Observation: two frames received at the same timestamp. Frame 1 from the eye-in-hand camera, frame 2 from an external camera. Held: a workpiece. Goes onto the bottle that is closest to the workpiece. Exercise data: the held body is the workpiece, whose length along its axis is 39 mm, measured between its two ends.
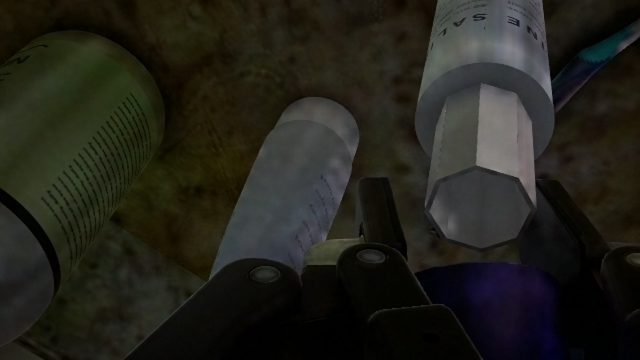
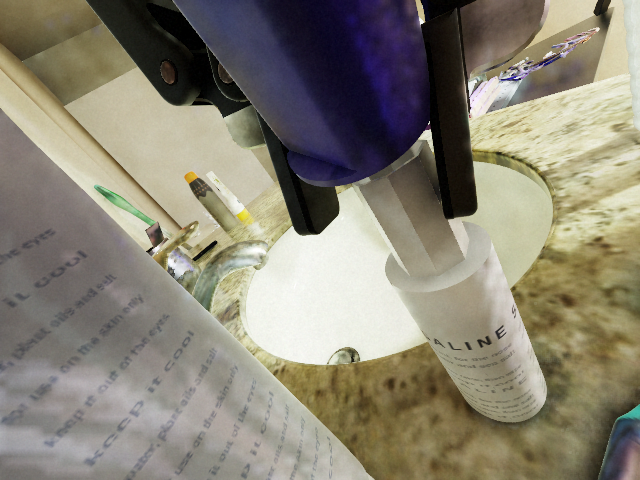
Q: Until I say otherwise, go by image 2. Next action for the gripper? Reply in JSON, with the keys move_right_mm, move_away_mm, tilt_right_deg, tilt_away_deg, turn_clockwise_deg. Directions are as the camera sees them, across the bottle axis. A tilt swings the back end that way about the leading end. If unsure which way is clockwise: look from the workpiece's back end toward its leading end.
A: {"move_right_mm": 2.8, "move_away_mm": 10.4, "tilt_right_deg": -2, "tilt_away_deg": 27, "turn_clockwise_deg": 0}
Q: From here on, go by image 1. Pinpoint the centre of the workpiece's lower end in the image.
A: (472, 292)
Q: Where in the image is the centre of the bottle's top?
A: (479, 210)
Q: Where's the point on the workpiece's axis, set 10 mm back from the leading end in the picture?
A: (477, 339)
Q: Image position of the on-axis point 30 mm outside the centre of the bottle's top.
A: (474, 311)
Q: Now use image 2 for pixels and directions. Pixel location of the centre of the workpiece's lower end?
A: (354, 127)
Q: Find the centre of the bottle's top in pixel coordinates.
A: (385, 161)
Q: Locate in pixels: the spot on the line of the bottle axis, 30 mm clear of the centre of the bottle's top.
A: (330, 55)
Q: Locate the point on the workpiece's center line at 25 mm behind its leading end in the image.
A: (296, 9)
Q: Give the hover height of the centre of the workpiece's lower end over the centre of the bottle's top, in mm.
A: 14.2 mm
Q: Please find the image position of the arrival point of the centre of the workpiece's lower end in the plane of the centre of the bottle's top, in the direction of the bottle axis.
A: (381, 177)
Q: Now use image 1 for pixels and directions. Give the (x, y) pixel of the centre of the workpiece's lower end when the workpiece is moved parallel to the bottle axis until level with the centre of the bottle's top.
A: (475, 248)
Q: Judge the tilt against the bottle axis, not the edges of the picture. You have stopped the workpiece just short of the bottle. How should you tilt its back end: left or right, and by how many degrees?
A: Left, 8°
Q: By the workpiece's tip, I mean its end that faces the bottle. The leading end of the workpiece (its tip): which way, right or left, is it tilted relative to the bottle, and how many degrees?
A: Left, 8°
